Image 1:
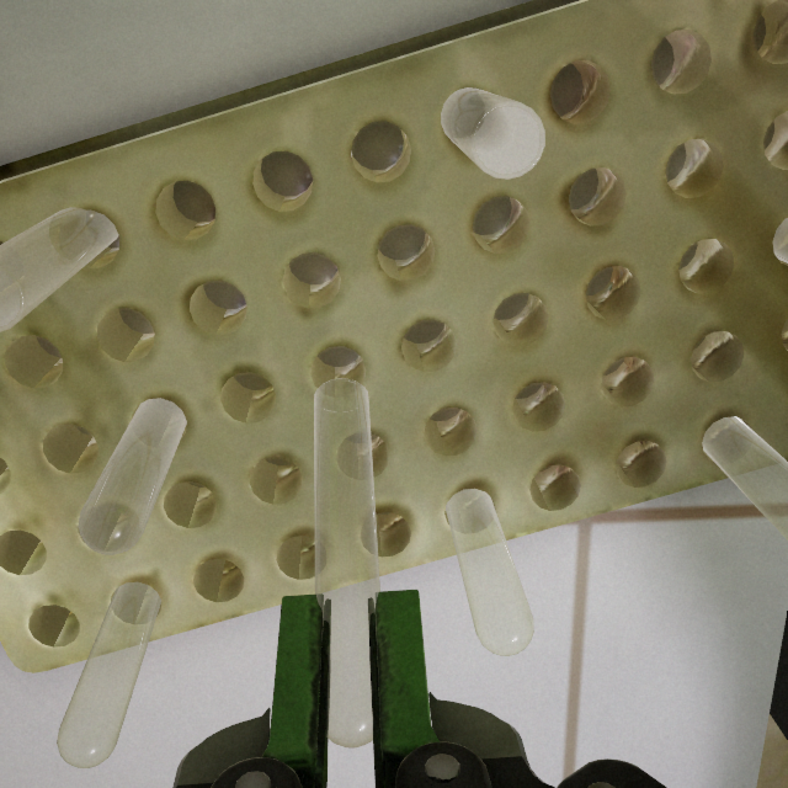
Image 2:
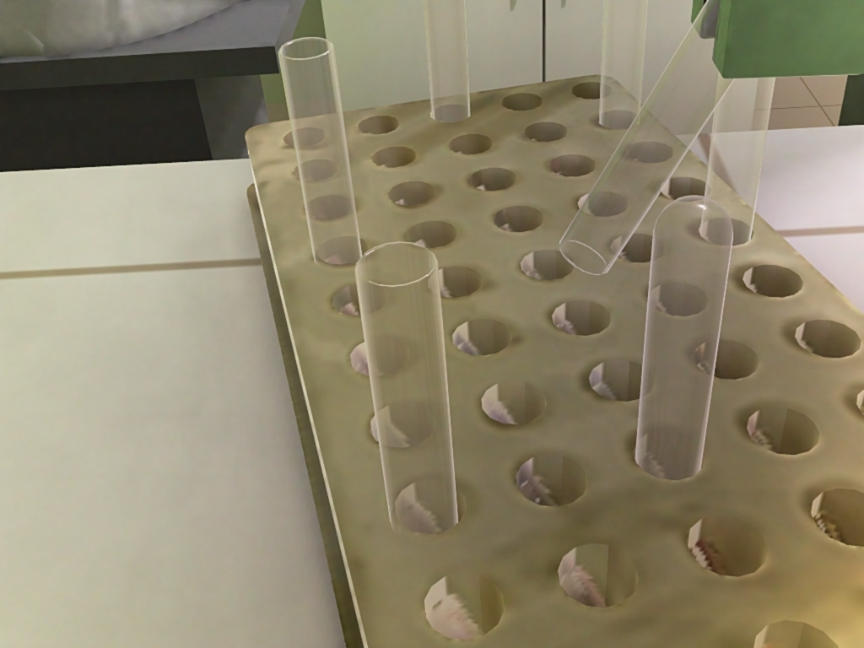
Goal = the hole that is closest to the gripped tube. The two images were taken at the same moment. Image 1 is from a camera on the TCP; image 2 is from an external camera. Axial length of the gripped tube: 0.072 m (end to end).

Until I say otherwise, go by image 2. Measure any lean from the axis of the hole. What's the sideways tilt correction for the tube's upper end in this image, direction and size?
Left, 27°
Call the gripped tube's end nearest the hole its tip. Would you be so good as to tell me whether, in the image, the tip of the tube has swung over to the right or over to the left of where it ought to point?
It has swung 27° over to the left.
